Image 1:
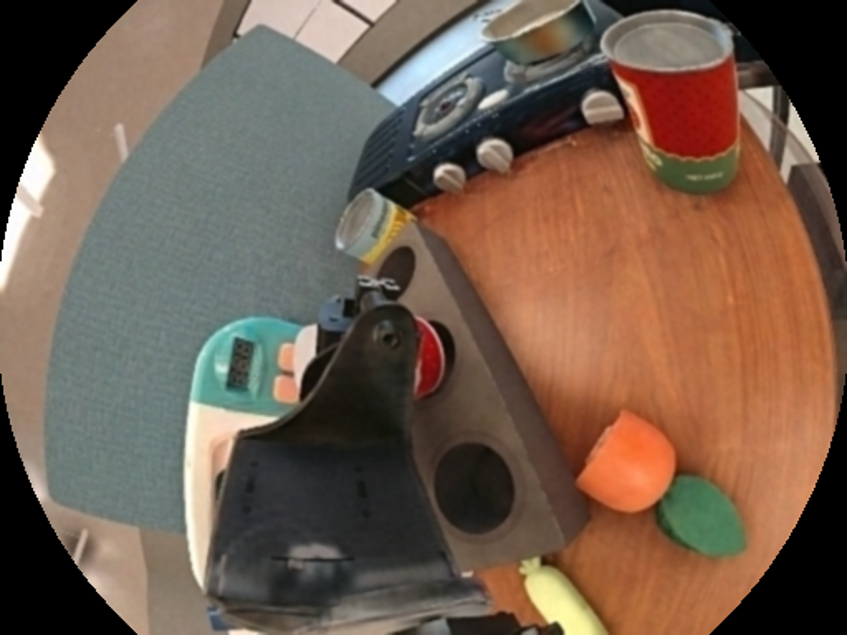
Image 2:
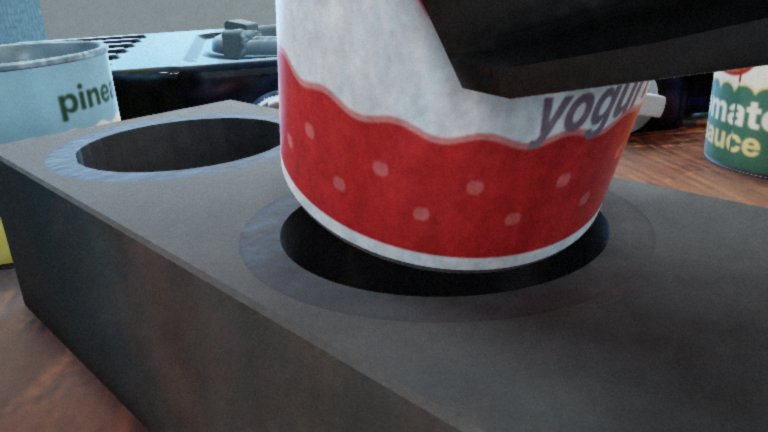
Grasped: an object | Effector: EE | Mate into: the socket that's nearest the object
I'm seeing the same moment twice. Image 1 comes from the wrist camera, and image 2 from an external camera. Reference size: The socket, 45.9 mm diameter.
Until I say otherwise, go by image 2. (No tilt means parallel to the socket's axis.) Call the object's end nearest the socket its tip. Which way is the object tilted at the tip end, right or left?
Left
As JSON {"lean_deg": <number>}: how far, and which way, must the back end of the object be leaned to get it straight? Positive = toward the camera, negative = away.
{"lean_deg": -19}
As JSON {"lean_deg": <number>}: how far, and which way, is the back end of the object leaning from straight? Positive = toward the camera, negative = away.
{"lean_deg": 19}
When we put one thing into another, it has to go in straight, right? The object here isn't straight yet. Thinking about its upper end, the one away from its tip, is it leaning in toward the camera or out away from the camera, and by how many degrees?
In toward the camera, 19 degrees.
